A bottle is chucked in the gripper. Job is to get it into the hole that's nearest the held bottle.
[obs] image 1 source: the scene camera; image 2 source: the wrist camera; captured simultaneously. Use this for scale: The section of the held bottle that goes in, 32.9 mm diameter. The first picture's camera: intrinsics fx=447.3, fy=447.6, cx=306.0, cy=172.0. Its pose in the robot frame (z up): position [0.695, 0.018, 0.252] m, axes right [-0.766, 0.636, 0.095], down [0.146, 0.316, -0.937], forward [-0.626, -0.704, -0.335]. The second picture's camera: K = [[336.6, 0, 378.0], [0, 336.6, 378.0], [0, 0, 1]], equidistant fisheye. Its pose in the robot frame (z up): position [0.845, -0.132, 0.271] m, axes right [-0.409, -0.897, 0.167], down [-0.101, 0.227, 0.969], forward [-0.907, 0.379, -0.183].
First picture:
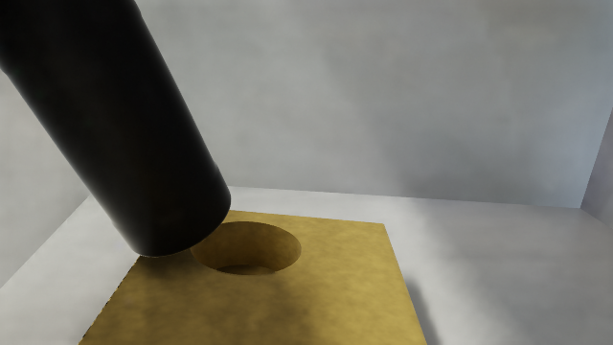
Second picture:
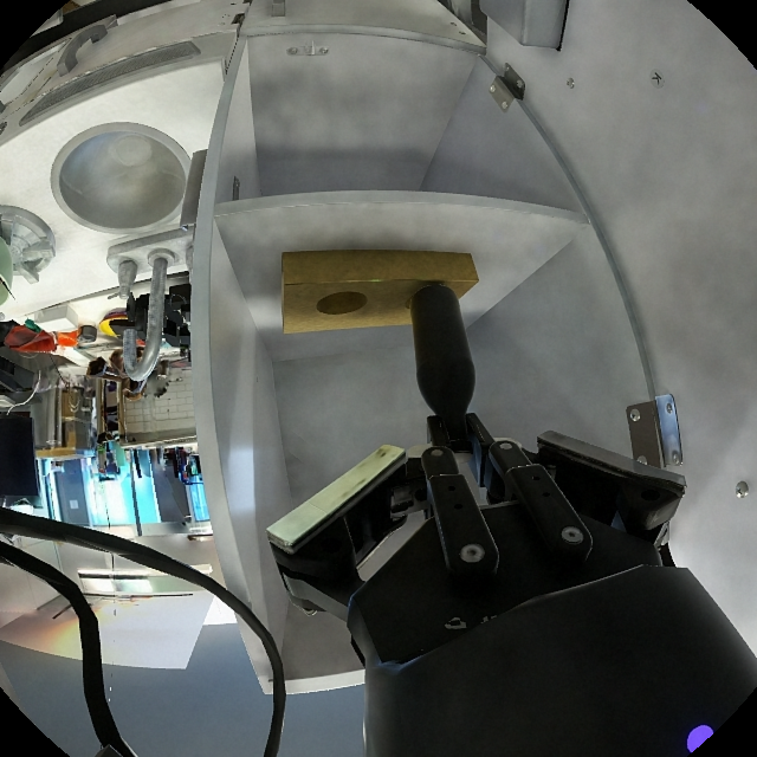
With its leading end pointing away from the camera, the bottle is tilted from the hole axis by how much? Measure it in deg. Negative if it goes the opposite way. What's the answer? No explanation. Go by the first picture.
+11
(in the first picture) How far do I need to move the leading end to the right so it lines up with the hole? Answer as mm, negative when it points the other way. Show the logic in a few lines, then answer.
Leading end at (182, 220), hole at (246, 245)
Gap along the axis ≈ 10.1 mm
Pushed straight in, it lands at (182, 250)
Its miss has a component of 64.2 px to the left
Scale that way ≈ 3.26 px/mm
Offset = 64.2 / 3.26 = 19.7 mm
Answer: +19.7
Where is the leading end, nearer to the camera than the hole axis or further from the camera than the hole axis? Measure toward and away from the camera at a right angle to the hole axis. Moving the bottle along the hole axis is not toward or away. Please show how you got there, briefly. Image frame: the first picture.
The first picture: leading end at (182, 220), hole at (246, 245)
The second picture: leading end at (433, 302), hole at (428, 300)
Let g be the gap along the axis, d the offset away from the first picture's camera, and s the offset to the right in the first picture
s ≈ -19.7 mm
In the first picture it looks 6.6 mm out along the axis: 0.87 g + 0.49 d + 0.04 s = 6.6
In the second picture it looks 3.2 mm across the axis (right is positive): 0.95 d - 0.32 s = 3.2
Solving: g = 10.3 mm, d = -3.3 mm
Answer: nearer
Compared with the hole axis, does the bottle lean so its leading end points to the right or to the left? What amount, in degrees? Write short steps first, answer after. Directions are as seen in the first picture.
Leading end at (182, 220)
50 mm back along its center line: (89, 66)
If it were straight, that would be at (183, 47)
The difference has a component of 87.5 px to the left
At about 4.25 px/mm, that's 87.5 / 4.25 = 20.6 mm
Its rear end leans asin(20.6 / 50) = 24° that way, so its leading end points to the right
Answer: right, 24°
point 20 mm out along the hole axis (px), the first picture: (250, 187)
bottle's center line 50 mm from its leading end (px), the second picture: (444, 362)
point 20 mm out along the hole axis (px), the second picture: (434, 326)
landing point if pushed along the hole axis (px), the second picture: (430, 288)
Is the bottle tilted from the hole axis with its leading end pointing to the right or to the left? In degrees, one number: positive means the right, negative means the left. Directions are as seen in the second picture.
+2
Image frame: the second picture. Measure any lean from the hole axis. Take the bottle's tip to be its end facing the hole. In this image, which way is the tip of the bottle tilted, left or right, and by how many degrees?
Right, 2 degrees
